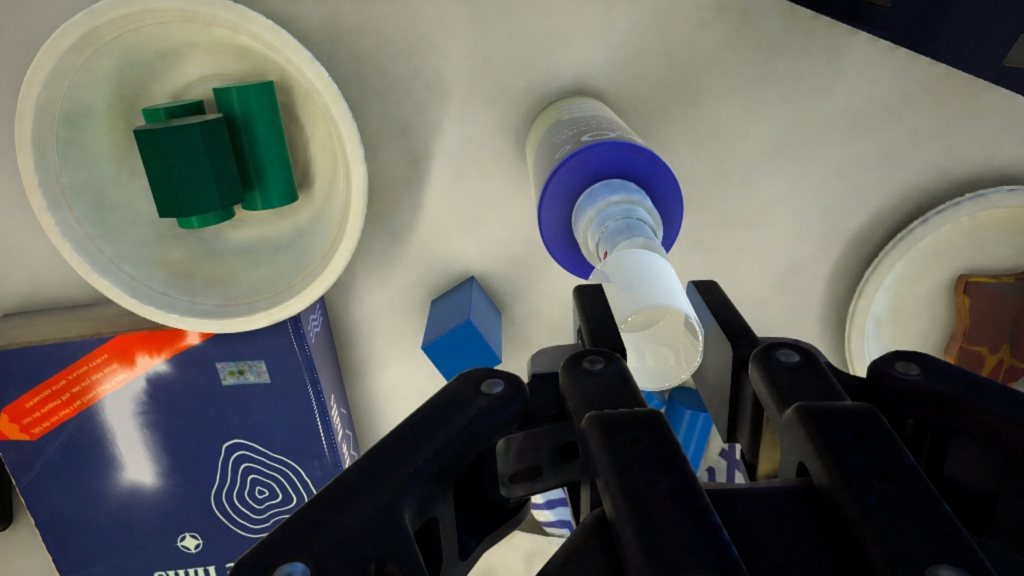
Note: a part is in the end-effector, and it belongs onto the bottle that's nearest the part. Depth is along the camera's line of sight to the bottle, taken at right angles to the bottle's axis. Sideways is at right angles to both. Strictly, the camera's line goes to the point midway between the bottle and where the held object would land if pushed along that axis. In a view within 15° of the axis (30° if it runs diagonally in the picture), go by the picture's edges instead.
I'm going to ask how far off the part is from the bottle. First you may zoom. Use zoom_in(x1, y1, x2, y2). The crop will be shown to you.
zoom_in(540, 160, 750, 370)
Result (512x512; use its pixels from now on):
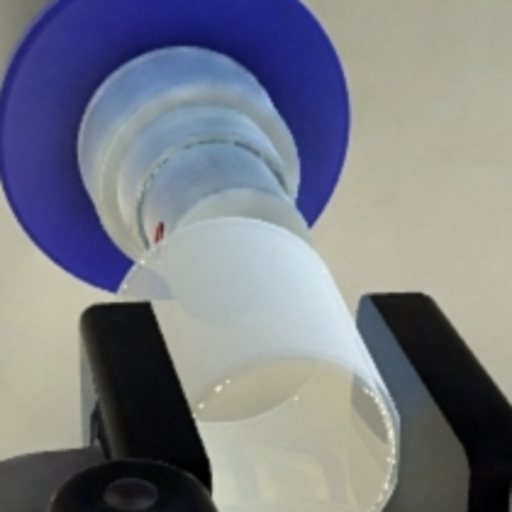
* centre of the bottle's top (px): (238, 259)
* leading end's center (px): (224, 325)
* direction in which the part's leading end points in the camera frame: [-0.02, -0.39, 0.92]
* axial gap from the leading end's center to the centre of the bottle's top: 16.1 mm
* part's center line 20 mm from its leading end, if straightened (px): (259, 404)
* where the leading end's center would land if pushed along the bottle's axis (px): (201, 272)
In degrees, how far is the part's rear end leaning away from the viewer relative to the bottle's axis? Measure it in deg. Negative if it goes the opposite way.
1
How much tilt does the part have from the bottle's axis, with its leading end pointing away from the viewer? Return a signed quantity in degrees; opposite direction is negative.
-1
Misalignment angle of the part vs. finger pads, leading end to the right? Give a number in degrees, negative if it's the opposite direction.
0
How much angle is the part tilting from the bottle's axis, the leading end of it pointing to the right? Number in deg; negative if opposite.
0
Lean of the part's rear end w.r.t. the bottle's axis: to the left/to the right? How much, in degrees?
0 degrees
